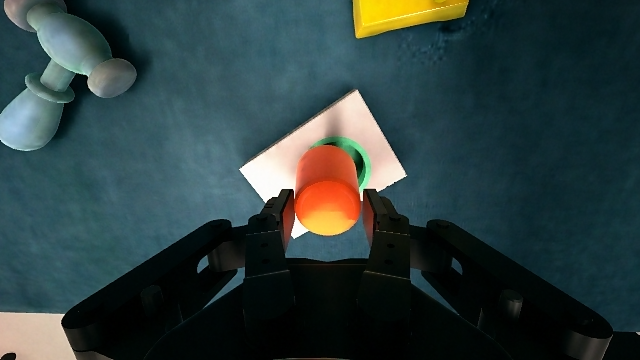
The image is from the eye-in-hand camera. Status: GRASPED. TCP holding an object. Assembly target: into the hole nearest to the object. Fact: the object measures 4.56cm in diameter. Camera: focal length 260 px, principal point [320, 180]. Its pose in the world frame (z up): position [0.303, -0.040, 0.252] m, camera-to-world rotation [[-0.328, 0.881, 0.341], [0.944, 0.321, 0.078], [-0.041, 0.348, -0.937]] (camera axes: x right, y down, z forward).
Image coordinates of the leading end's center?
[326, 173]
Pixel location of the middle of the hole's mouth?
[335, 171]
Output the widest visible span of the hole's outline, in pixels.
59 px
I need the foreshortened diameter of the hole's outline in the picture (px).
56 px
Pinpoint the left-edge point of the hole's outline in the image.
[306, 171]
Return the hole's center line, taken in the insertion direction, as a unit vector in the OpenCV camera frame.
[0.04, -0.35, 0.94]
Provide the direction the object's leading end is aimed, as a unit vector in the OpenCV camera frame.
[0.03, -0.43, 0.90]
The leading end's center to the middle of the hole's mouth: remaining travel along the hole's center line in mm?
4.6 mm
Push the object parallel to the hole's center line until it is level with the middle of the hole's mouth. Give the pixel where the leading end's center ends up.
[326, 171]
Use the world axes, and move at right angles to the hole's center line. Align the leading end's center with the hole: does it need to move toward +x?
No
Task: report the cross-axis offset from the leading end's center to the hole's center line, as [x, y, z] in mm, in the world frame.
[-2.8, 7.0, 0.0]
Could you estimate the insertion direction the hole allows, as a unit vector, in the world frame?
[0.00, 0.00, -1.00]
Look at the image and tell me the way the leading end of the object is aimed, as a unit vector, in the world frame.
[-0.08, -0.04, -1.00]
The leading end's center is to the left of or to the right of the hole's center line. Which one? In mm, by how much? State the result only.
Left, 7.5 mm
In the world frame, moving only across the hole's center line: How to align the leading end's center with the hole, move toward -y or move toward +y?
+y
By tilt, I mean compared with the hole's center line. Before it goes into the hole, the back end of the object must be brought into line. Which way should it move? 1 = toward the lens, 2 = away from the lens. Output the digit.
1
